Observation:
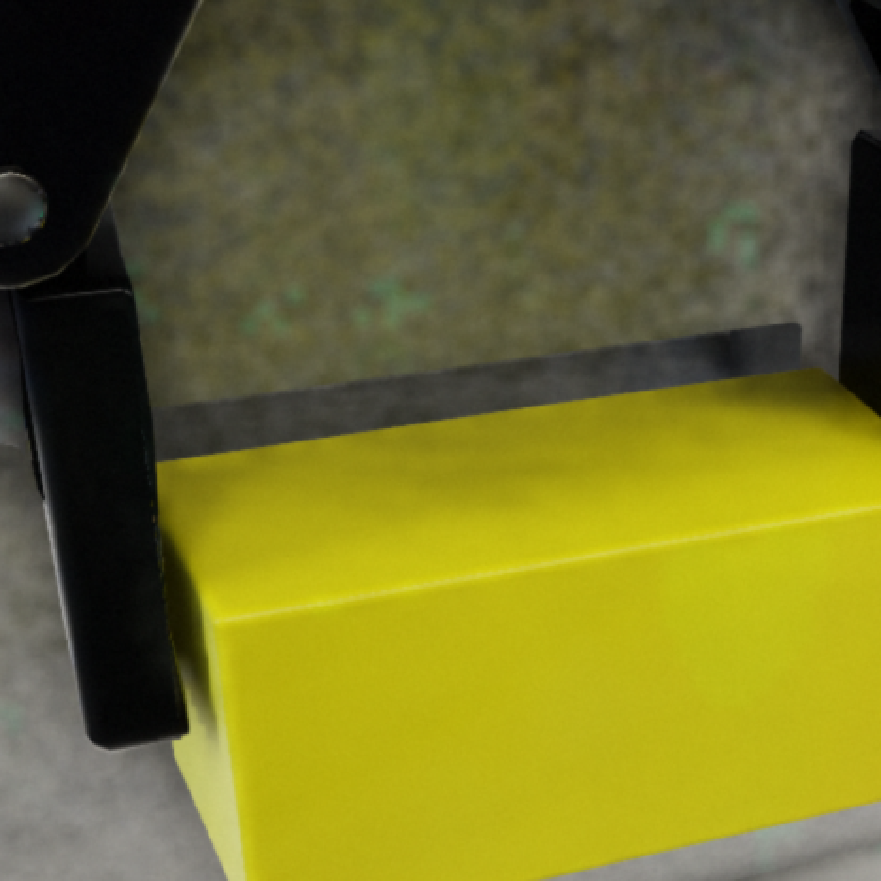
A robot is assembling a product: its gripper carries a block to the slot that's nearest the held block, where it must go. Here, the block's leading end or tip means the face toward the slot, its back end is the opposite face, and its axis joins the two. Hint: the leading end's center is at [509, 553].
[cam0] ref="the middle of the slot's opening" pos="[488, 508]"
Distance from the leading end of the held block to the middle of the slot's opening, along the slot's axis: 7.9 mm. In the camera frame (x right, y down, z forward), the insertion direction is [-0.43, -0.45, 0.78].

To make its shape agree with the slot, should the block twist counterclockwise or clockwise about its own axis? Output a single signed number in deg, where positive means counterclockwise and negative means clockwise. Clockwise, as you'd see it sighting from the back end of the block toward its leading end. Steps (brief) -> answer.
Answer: Across its leading end, its midline runs from [151, 613] to [823, 500]
Matched to the slot, that would run from [151, 611] to [823, 502]
So it's rolled about 0°
=> 0
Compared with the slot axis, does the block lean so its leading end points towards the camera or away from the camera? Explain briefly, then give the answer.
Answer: If it were straight, the block would be seen about 36° from end-on
It's seen about 31° from end-on
Its back end leans 36 - 31 = 5° towards the camera, so its leading end points away from the camera
=> Away
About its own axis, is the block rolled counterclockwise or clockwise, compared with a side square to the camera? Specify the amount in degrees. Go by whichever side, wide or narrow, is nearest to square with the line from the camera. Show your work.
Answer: Across its leading end, its midline runs from [151, 613] to [823, 500]
Square to the camera, that would run from [200, 735] to [800, 382]
So it's rolled about 25° clockwise
=> 25° clockwise
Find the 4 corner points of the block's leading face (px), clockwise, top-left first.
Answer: [132, 457], [828, 361], [818, 631], [168, 758]
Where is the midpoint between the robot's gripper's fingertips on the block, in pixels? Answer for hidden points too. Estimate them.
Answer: [551, 674]
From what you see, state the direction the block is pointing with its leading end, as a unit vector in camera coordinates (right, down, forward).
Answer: [-0.42, -0.39, 0.82]
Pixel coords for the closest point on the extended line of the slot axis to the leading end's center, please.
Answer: [513, 552]
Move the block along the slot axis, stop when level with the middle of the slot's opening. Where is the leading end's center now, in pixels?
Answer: [485, 509]
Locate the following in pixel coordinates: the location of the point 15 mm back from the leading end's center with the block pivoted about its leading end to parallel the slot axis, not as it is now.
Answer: [561, 644]
